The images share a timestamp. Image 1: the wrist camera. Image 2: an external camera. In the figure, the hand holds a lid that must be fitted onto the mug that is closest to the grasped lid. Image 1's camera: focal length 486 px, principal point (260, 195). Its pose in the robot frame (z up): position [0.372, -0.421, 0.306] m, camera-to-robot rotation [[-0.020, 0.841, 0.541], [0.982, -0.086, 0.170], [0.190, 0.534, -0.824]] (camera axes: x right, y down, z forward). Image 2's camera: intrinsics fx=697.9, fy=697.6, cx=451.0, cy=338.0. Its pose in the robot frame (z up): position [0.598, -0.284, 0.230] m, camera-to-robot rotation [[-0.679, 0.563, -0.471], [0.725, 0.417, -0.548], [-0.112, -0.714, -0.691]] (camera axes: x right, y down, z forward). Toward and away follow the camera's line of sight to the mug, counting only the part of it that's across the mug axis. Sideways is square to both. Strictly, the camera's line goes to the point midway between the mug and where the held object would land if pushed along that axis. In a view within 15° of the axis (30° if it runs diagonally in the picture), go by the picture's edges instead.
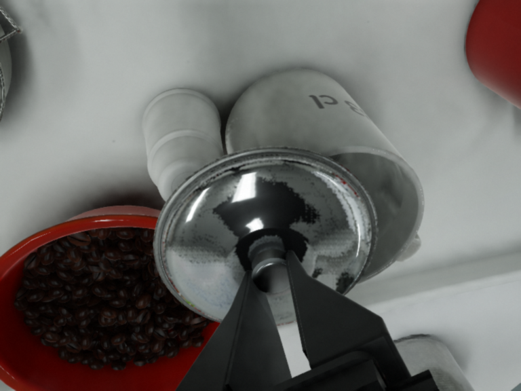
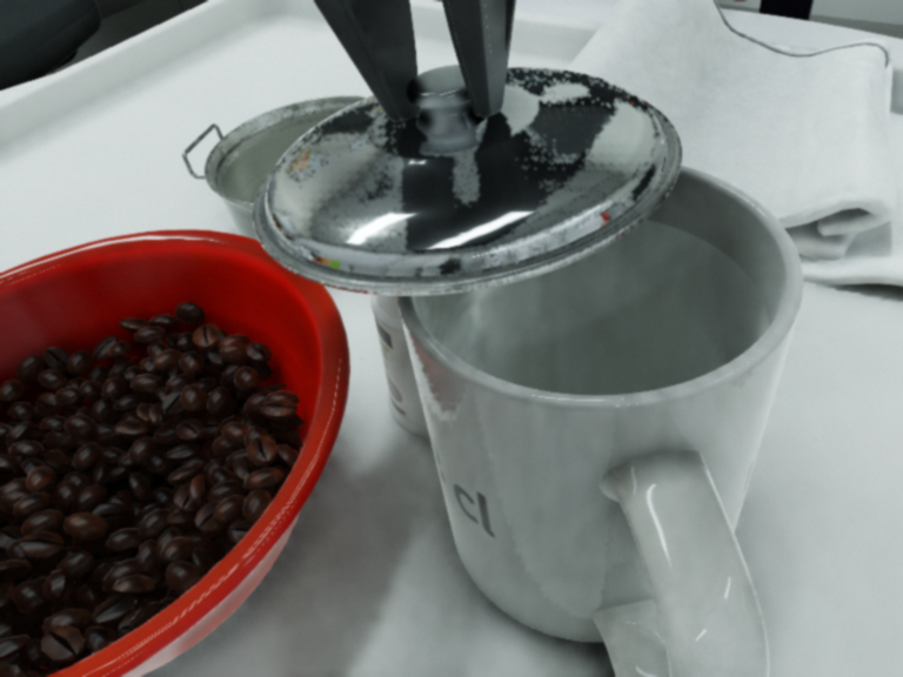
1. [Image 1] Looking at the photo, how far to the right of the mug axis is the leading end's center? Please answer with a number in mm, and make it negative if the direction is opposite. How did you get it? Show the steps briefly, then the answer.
Leading end at (267, 245), mug at (341, 226)
Gap along the axis ≈ 7.9 mm
Pushed straight on, it lands at (263, 234)
Its miss has a component of 73.8 px to the left
Scale that way ≈ 2.26 px/mm
Offset = 73.8 / 2.26 = 32.7 mm
Answer: -32.7

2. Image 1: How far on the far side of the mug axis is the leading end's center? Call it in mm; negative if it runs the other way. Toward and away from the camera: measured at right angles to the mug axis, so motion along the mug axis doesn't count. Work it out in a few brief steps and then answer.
Image 1: leading end at (267, 245), mug at (341, 226)
Image 2: leading end at (460, 169), mug at (591, 252)
Let g be the gap along the axis, d the offset away from image 1's camera, and s the offset to the right in image 1
s ≈ -32.7 mm
In image 1 it looks -7.6 mm out along the axis: 0.67 g + 0.74 d + 0.08 s = -7.6
In image 2 it looks 18.3 mm out along the axis: 0.79 g - 0.6 d - 0.12 s = 18.3
Solving: g = 7.8 mm, d = -13.8 mm
Answer: -13.8

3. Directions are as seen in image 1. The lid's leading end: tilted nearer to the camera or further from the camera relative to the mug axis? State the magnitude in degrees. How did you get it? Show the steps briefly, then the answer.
Leading end at (267, 245)
20 mm back along its center line: (273, 277)
If it were straight, that would be at (277, 277)
The difference has a component of 1.5 px nearer to the camera
At about 1.88 px/mm, that's 1.5 / 1.88 = 0.8 mm
Its back end leans asin(0.8 / 20) = 2° that way, so its leading end points further from the camera
Answer: 2 degrees further

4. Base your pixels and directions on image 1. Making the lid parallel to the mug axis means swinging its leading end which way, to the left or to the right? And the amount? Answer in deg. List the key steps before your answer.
Leading end at (267, 245)
20 mm back along its center line: (273, 277)
If it were straight, that would be at (277, 277)
The difference has a component of 3.7 px to the left
At about 2.56 px/mm, that's 3.7 / 2.56 = 1.4 mm
Its back end leans asin(1.4 / 20) = 4° that way, so its leading end points to the right
Answer: 4 degrees left
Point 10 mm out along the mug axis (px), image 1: (348, 240)
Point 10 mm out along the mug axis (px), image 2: (592, 211)
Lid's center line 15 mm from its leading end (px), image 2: (449, 105)
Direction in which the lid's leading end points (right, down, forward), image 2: [0.17, 0.75, 0.64]
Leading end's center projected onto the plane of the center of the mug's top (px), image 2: (464, 199)

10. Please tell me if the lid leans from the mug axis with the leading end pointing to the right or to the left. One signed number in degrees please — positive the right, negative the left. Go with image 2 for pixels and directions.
3

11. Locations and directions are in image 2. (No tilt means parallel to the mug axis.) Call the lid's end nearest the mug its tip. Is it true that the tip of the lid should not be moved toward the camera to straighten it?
Yes

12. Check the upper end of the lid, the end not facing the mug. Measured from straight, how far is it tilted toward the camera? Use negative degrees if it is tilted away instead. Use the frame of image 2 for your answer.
-3°
